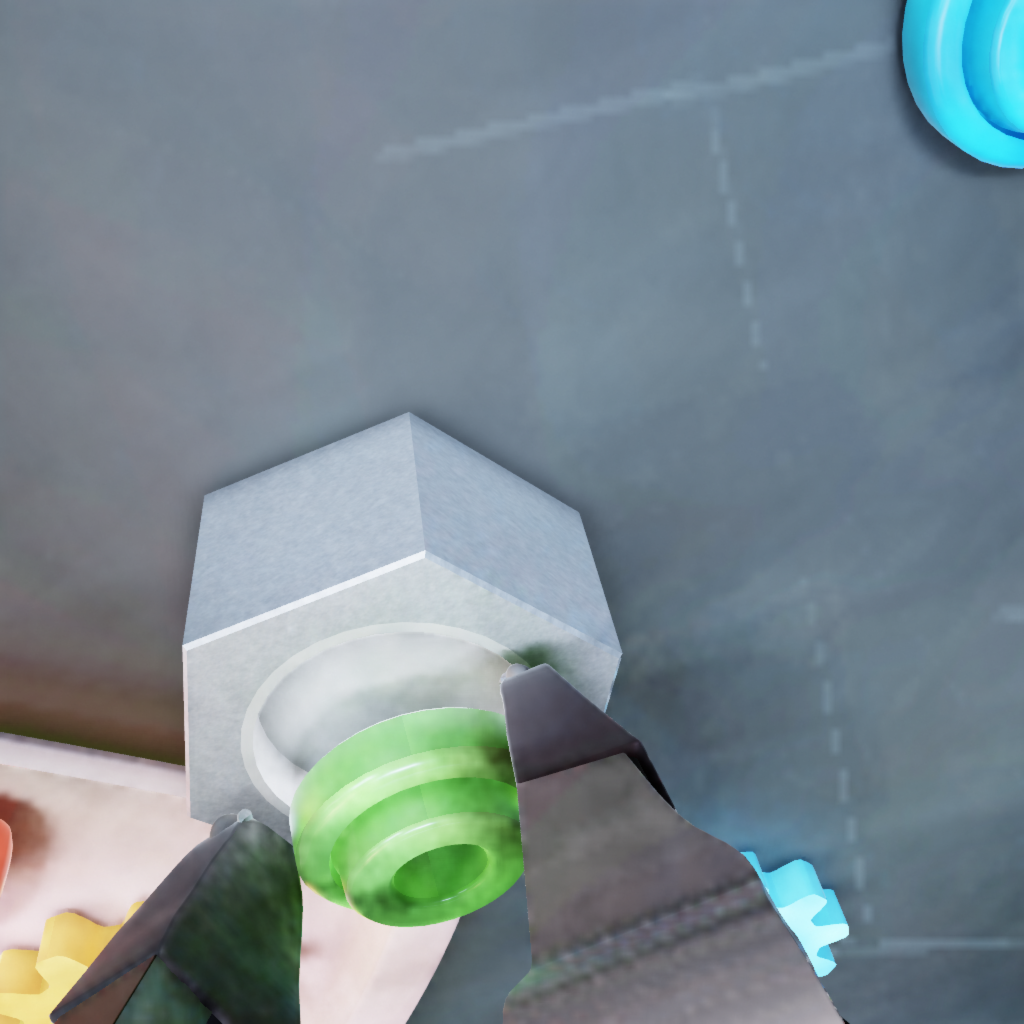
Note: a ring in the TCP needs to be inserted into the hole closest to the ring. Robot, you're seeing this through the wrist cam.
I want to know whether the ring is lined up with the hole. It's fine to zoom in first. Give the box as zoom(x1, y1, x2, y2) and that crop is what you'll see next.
zoom(130, 430, 680, 980)
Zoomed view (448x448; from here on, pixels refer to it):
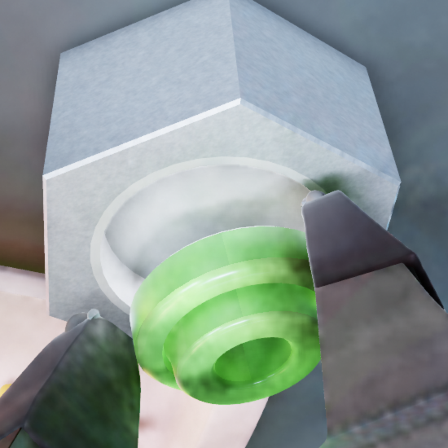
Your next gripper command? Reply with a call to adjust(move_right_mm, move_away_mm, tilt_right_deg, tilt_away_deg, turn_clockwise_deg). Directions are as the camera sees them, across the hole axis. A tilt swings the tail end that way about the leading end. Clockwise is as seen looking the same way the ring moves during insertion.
adjust(-2.0, -4.0, -8, -5, 0)
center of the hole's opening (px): (219, 252)
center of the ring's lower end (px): (235, 292)
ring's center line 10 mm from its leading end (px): (249, 346)
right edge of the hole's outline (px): (337, 240)
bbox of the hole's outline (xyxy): [100, 164, 336, 327]
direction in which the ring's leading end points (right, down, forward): [-0.28, -0.65, 0.71]
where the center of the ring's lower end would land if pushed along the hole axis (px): (233, 267)
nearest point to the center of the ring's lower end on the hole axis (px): (221, 277)
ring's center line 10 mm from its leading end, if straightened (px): (239, 344)
